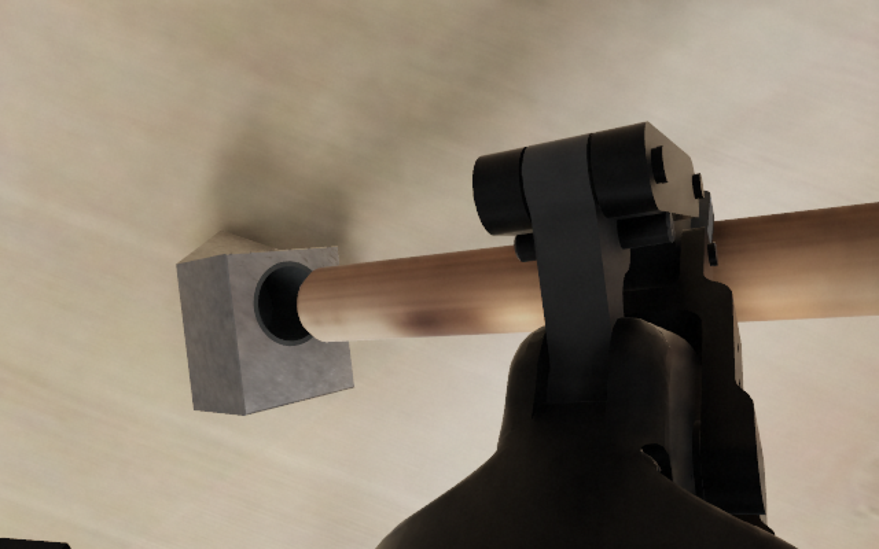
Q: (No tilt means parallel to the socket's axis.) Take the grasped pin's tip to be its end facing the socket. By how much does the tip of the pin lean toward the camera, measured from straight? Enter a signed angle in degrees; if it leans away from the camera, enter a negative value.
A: 14°
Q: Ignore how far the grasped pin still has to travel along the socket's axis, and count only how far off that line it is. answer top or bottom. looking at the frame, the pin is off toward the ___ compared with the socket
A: bottom
